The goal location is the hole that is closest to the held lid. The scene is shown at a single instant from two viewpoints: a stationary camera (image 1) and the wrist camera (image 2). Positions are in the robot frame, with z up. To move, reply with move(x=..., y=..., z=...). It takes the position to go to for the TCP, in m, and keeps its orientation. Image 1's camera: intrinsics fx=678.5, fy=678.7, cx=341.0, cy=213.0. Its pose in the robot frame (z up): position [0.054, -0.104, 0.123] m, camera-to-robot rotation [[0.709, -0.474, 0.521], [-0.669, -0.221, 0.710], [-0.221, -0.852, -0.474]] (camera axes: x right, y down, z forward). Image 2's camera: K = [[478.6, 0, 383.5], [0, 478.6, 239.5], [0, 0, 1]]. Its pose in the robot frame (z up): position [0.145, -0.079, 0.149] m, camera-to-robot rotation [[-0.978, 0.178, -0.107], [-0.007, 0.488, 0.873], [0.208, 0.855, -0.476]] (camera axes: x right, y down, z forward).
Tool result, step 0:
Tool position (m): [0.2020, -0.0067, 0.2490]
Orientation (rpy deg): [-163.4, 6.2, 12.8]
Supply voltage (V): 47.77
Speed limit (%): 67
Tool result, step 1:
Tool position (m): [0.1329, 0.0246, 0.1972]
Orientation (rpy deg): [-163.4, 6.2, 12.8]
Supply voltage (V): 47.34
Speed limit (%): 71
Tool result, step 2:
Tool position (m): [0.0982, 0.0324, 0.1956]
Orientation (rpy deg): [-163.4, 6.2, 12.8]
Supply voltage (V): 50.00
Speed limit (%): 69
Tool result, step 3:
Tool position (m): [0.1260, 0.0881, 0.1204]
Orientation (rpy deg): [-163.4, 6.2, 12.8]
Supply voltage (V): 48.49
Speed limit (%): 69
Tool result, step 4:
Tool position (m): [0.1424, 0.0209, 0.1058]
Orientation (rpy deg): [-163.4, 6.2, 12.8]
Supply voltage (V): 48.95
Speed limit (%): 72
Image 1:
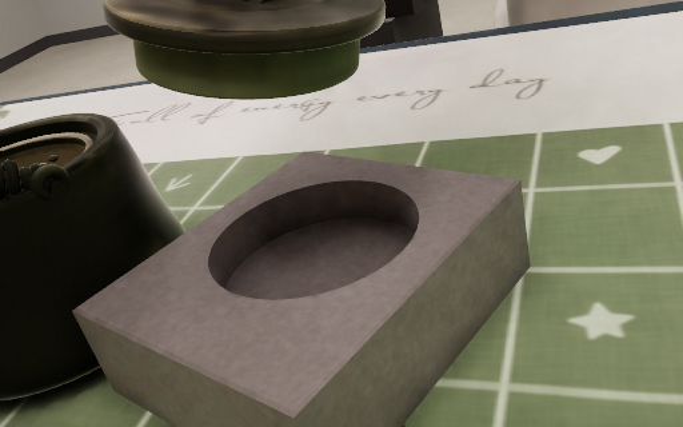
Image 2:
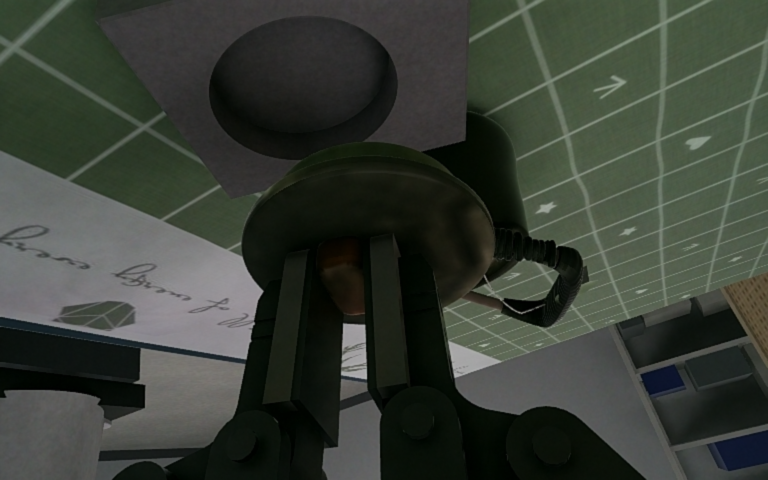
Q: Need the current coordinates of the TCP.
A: [0.1424, 0.0209, 0.1058]
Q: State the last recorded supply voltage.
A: 48.95 V
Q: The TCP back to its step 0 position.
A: move(x=0.2020, y=-0.0067, z=0.2490)
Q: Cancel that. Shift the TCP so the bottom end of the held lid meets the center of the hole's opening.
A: move(x=0.1522, y=0.0309, z=0.0513)
